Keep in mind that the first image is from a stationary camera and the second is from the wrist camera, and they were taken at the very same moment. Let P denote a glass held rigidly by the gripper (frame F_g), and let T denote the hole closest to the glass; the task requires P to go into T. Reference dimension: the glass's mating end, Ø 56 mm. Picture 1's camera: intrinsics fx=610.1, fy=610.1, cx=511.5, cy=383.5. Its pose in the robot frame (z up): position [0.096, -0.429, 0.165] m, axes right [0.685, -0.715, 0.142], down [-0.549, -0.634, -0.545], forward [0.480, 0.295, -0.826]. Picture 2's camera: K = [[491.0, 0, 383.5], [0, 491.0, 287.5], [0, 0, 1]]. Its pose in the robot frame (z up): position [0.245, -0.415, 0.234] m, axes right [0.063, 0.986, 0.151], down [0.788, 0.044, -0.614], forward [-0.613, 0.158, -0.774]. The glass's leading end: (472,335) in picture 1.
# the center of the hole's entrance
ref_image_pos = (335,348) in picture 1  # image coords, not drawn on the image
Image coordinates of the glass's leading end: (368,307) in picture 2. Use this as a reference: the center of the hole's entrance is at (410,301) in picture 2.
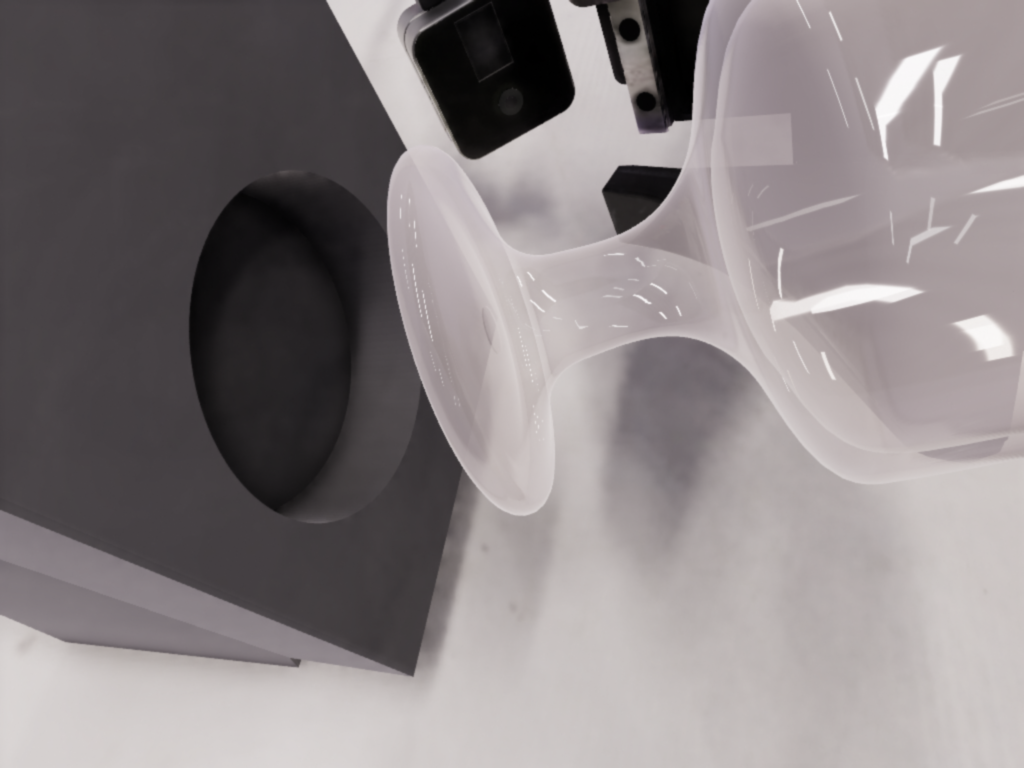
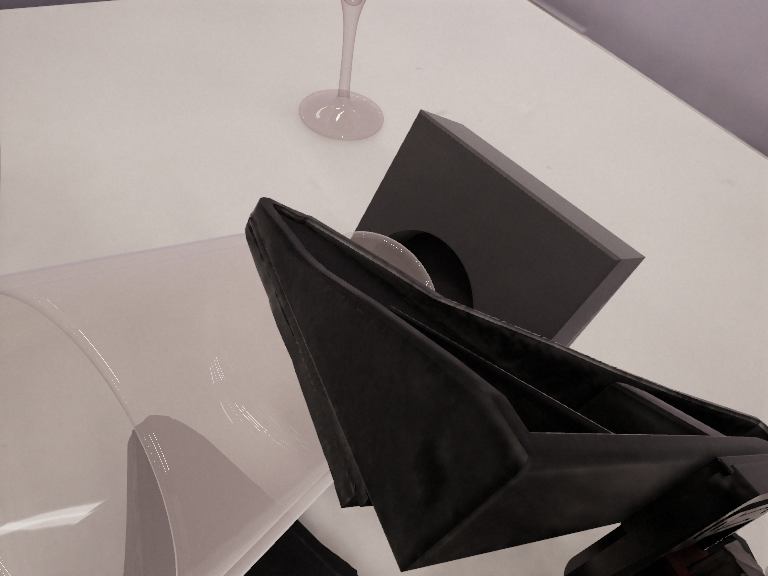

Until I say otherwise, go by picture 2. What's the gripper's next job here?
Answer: Tilt the glass's back end 10° up in the image and 11° away from the camera, pivoting on its leading end. Then slide it straight in.
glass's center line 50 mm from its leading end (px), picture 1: (815,232)
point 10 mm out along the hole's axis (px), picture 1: (385,344)
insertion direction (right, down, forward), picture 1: [-0.93, 0.04, 0.37]
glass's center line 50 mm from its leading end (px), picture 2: (281,353)
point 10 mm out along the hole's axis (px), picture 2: (394,303)
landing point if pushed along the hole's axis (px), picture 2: (410,301)
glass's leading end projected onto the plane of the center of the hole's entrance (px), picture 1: (334,346)
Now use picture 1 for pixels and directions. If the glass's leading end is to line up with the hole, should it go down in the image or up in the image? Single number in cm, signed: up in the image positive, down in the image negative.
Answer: -0.04
